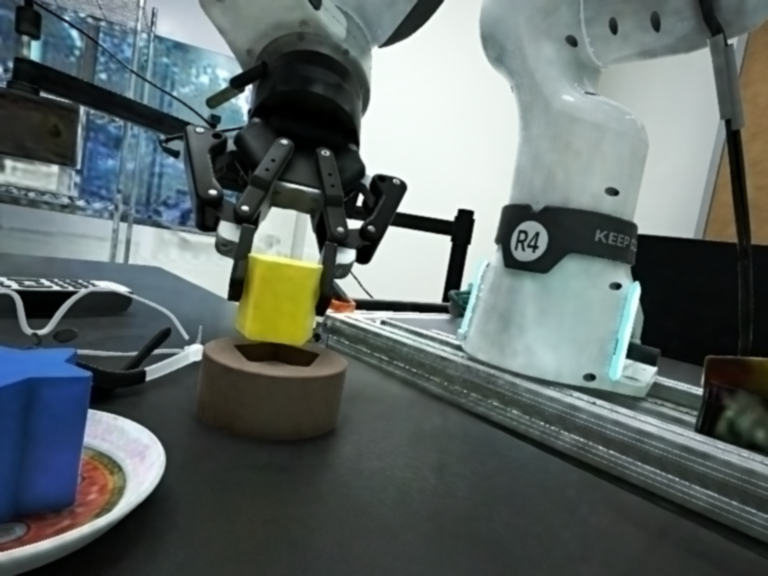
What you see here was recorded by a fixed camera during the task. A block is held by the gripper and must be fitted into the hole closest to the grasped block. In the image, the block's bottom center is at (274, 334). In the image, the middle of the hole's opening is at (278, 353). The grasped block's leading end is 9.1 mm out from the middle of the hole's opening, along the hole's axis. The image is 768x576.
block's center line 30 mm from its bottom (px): (283, 278)
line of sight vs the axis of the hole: 75°
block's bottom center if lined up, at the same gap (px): (280, 336)
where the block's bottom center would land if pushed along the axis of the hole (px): (271, 351)

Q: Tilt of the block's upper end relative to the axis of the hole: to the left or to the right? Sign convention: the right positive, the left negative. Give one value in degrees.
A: 1
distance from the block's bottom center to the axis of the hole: 4 mm
